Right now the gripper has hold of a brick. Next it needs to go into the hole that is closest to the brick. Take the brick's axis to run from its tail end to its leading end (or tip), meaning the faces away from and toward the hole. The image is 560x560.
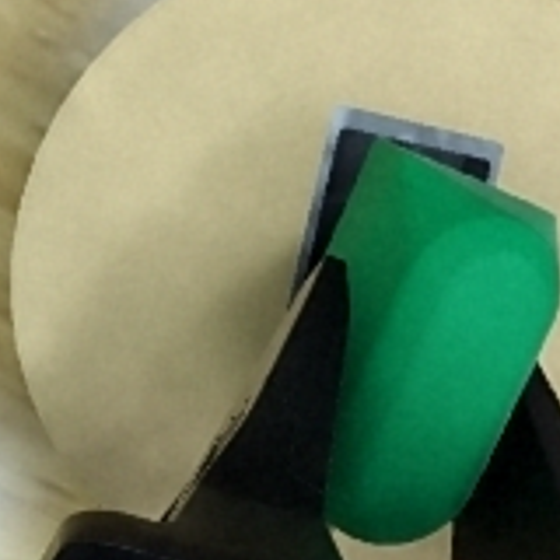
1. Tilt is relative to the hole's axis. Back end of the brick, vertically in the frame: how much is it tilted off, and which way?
2°, down
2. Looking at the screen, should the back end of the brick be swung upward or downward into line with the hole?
upward
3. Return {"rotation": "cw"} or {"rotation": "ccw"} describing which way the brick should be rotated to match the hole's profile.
{"rotation": "ccw"}
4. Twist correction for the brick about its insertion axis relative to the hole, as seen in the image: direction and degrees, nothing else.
counterclockwise 10°
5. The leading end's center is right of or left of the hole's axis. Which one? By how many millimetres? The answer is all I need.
left, 2.2 mm
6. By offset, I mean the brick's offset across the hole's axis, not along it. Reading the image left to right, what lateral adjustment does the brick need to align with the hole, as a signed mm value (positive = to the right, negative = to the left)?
+2.2 mm
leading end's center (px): x=382, y=318
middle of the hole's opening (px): x=381, y=300
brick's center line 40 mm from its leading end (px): x=451, y=403
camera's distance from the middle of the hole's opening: 17.2 cm
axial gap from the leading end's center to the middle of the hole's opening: 8.3 mm
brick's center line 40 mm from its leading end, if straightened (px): x=458, y=395
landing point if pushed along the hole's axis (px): x=371, y=306
